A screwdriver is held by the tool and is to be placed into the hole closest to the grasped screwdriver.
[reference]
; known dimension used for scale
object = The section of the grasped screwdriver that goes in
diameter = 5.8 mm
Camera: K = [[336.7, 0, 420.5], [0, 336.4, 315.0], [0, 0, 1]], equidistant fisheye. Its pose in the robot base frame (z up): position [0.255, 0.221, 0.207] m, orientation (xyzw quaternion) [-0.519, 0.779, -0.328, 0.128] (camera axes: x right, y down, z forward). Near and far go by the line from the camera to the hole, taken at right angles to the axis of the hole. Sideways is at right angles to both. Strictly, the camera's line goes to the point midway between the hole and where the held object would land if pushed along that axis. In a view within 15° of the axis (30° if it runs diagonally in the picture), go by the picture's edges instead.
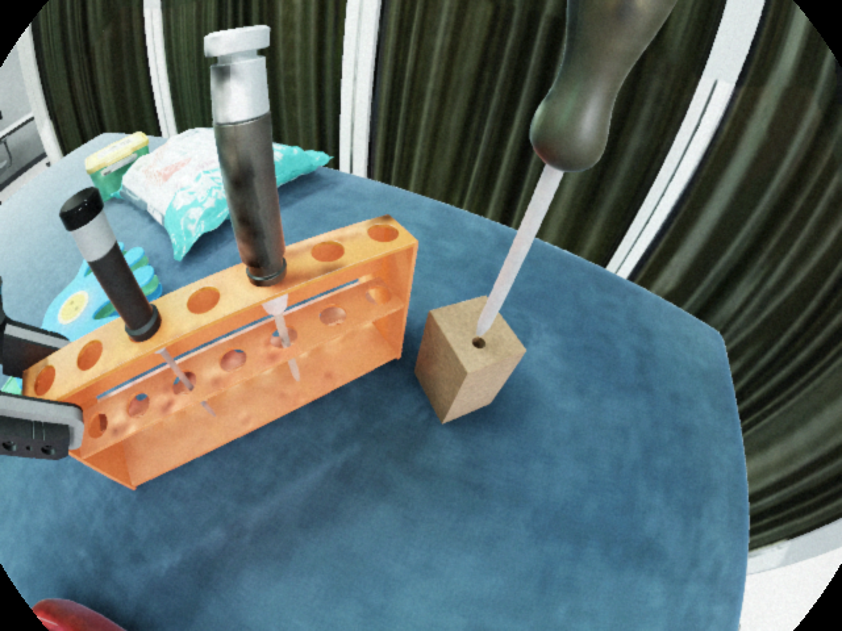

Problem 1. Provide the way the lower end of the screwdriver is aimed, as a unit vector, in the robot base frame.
[0.01, 0.04, -1.00]
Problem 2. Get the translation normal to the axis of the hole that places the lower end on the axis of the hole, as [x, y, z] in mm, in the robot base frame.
[-0.8, -1.3, 0.0]
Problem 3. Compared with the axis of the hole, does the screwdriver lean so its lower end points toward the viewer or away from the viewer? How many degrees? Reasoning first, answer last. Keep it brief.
If it were straight, the screwdriver would be seen about 41° from end-on
It's seen about 43° from end-on
Its top leans 43 - 41 = 2° away from the viewer, so its lower end points toward the viewer
=> toward, 2°
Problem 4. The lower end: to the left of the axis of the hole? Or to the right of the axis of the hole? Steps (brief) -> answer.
Lower end at [479, 333], hole at [478, 342]
Gap along the axis ≈ 6.1 mm
Pushed straight in, it lands at [475, 342]
Its miss has a component of 3.3 px to the left
Scale that way ≈ 2.28 px/mm
Offset = 3.3 / 2.28 = 1.4 mm
=> left
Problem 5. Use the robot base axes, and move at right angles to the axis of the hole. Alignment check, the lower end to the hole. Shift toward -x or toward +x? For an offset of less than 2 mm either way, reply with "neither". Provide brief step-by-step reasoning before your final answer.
Move to the right ≈ 1.4 mm, along [-0.78, -0.63, 0.00]
Move away from the viewer ≈ 0.5 mm, along [0.63, -0.78, 0.00]
x: 1.4 × -0.78 + 0.5 × 0.63 = -0.8 mm
=> neither
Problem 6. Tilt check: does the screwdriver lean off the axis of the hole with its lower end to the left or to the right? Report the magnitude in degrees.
left, 2°
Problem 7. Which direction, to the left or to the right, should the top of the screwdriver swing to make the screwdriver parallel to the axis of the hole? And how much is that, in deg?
left, 2°
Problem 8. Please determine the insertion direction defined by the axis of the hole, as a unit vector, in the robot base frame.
[0.00, 0.00, -1.00]
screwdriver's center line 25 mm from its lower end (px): [499, 292]
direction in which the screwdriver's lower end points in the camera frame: [-0.17, 0.65, 0.74]
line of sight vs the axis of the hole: 40°
